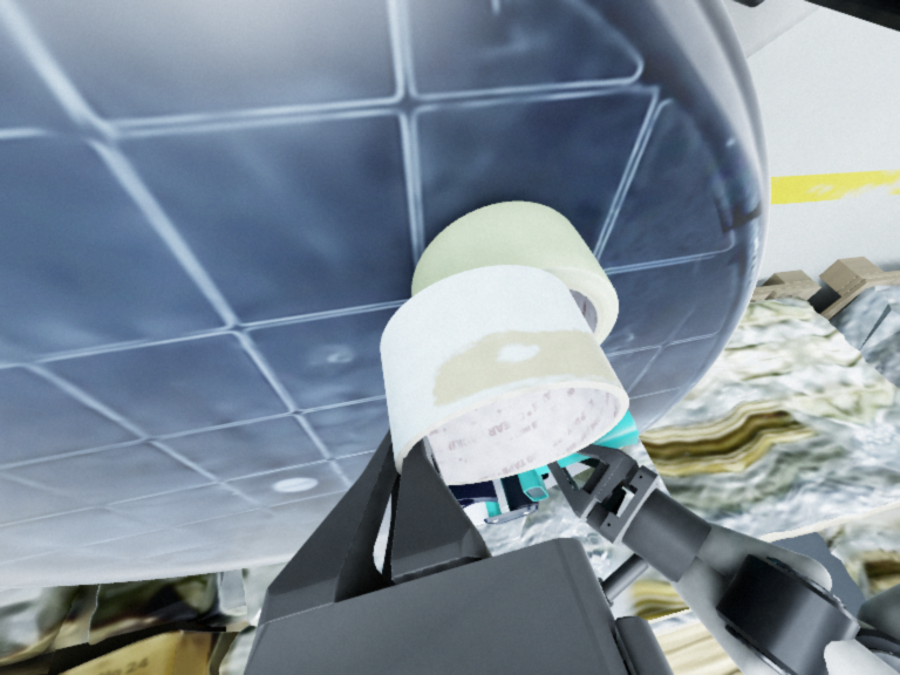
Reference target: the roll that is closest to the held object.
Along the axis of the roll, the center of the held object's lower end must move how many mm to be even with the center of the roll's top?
5.1 mm
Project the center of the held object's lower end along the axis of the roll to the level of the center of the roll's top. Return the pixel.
x=475, y=329
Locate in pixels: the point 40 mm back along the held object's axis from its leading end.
x=505, y=422
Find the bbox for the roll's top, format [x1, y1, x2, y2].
[426, 268, 619, 394]
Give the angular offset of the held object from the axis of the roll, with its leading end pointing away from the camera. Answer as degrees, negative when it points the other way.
-1
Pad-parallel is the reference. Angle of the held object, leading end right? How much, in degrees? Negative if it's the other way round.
1
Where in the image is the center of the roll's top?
x=522, y=344
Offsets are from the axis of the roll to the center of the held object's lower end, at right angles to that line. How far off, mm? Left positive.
18.3 mm
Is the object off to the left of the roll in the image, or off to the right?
It's off to the left.
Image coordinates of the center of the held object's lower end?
x=478, y=338
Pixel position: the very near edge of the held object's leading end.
x=449, y=275
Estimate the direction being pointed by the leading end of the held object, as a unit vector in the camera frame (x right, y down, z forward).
[-0.21, -0.79, 0.58]
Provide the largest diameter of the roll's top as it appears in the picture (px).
203 px
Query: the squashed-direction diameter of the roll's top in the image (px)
107 px
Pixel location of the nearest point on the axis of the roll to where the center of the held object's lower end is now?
x=526, y=352
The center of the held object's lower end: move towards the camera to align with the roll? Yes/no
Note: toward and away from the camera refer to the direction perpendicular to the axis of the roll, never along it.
No
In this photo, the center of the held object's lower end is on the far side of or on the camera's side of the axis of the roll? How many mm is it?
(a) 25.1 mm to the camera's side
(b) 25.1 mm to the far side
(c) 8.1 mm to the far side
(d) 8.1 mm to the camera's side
a
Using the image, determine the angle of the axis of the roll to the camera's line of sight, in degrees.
58°
